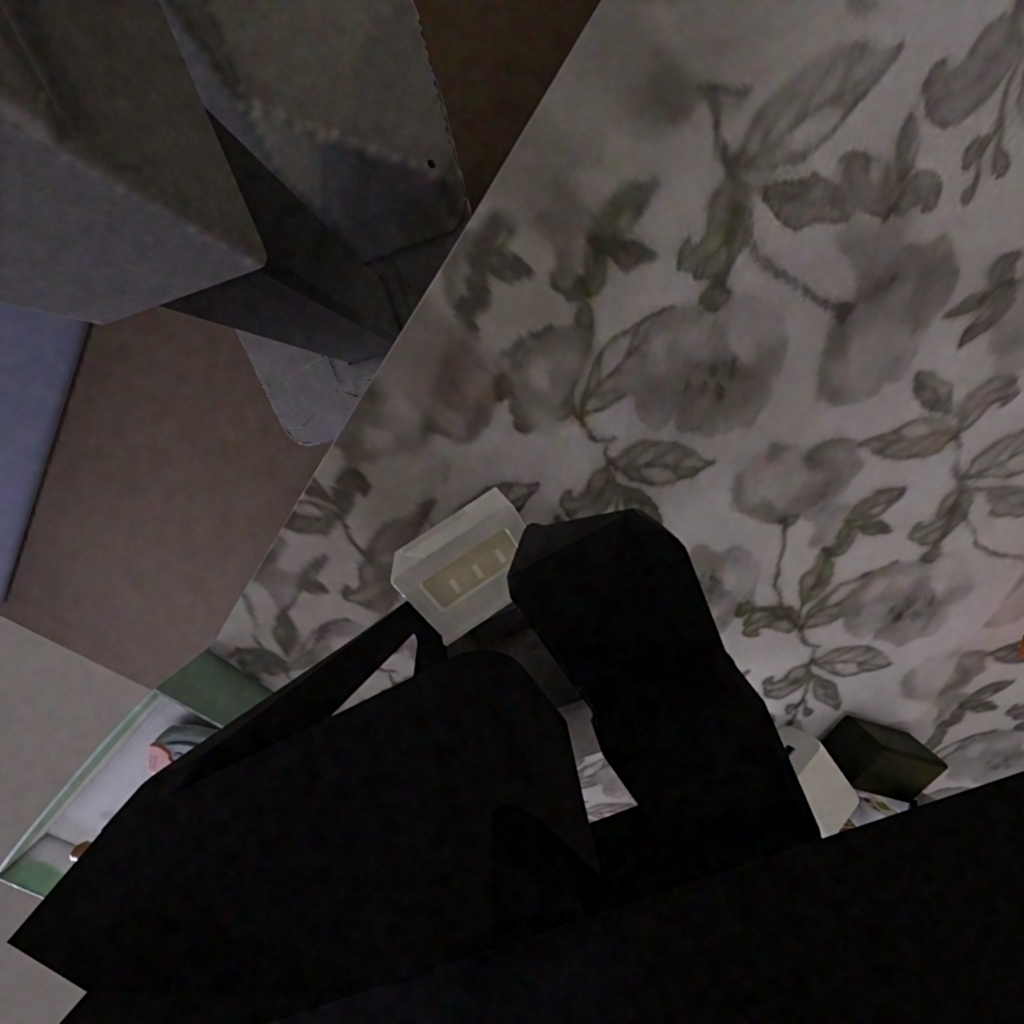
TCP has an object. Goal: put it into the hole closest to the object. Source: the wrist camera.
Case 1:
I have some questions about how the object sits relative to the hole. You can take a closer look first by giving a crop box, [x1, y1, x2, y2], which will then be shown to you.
[410, 440, 730, 760]
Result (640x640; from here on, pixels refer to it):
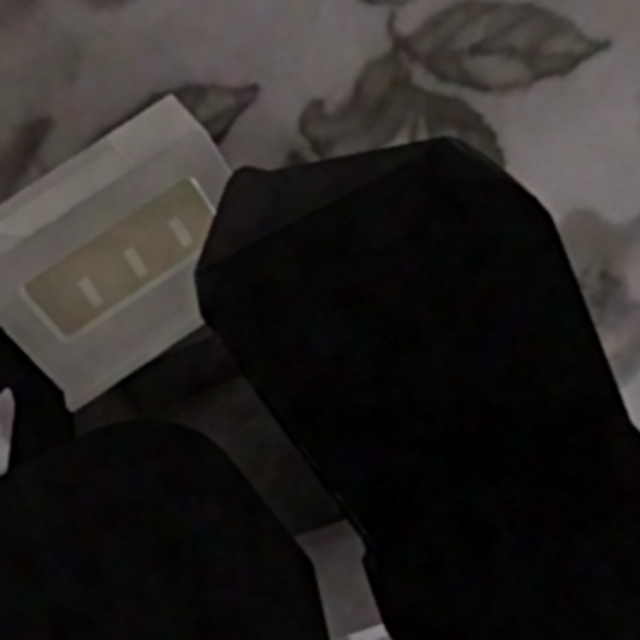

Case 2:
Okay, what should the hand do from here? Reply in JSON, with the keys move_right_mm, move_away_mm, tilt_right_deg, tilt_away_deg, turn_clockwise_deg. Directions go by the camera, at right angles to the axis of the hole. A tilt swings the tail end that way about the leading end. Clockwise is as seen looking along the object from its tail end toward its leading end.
{"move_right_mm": 0.2, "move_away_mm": -6.2, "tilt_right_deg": 6, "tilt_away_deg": 8, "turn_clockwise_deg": 14}

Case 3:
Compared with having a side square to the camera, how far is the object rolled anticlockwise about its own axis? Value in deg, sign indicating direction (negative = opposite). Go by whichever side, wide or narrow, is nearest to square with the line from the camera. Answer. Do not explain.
-9

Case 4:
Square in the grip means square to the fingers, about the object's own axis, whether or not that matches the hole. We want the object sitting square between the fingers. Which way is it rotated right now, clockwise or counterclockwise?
Right now it's rotated counterclockwise, by 12°.

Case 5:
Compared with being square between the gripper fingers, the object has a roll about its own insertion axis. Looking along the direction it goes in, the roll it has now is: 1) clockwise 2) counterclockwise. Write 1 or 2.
2

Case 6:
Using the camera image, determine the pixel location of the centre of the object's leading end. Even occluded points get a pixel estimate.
[167, 303]

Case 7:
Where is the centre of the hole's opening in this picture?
[212, 378]

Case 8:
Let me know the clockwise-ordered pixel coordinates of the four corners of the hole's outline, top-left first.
[109, 377], [322, 291], [350, 380], [84, 481]

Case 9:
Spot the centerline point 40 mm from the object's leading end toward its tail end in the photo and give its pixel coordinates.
[53, 153]

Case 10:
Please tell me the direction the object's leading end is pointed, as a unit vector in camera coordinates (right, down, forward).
[0.48, 0.77, 0.42]

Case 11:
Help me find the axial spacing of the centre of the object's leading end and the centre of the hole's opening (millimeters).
16.3 mm

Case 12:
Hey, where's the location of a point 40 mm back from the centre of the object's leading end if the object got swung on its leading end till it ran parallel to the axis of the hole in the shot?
[69, 134]

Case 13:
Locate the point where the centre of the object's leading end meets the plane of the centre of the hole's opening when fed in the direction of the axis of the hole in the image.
[202, 364]

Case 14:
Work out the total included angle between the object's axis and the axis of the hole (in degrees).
10°
